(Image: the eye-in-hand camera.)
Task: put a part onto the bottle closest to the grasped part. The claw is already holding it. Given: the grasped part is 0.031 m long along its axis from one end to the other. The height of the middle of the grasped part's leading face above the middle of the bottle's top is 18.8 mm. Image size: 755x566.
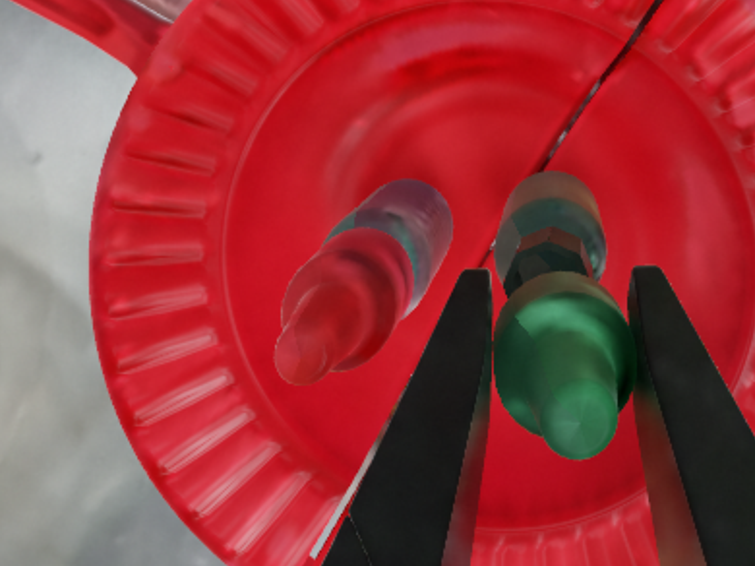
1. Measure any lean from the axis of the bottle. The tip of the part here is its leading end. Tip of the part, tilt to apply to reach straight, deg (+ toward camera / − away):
5.3°
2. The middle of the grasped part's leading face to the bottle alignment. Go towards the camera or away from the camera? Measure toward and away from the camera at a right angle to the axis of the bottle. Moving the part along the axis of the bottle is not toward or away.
Towards
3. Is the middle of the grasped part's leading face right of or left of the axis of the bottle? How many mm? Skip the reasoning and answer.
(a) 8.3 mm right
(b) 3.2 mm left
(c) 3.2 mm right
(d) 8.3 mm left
c
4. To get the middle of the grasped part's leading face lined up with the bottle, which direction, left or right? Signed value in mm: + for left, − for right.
3.2
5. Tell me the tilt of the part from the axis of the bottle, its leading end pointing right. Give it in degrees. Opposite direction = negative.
-3.2
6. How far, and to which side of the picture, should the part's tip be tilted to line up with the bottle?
3.2° to the right
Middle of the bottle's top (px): (547, 285)
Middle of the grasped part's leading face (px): (559, 336)
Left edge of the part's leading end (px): (492, 327)
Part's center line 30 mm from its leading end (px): (566, 417)
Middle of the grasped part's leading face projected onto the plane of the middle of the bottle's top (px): (563, 295)
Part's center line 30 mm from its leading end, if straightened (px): (548, 439)
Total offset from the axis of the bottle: 3.4 mm
